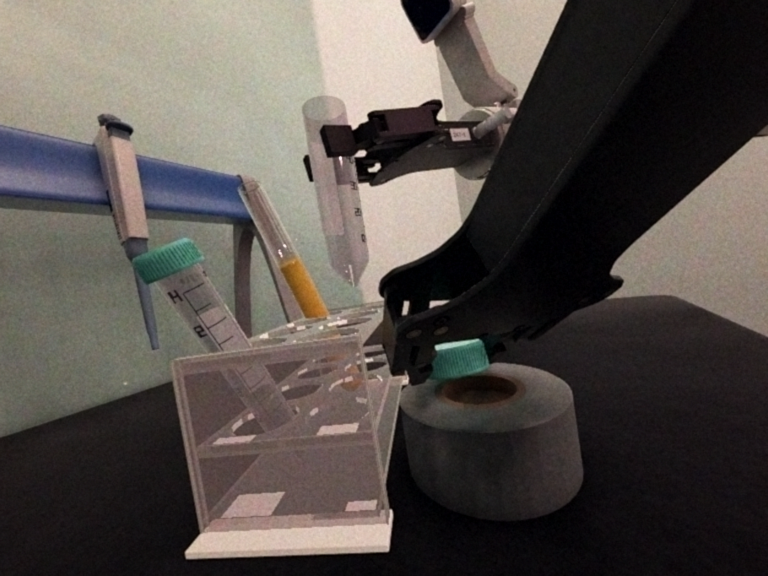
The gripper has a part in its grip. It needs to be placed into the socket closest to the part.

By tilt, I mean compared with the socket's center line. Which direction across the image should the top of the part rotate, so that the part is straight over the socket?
Right
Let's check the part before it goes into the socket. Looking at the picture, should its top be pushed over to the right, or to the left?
Right
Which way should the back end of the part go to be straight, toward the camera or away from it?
Toward the camera, by 9°.
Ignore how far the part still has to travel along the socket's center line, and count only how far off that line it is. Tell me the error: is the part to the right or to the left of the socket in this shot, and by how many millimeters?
To the left, 9.5 millimeters
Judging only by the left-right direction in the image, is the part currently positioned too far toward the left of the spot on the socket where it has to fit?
Yes
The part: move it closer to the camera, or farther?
Closer
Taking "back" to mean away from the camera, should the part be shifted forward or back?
forward
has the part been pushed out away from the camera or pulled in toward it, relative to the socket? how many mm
pushed out away from the camera, 9.8 mm
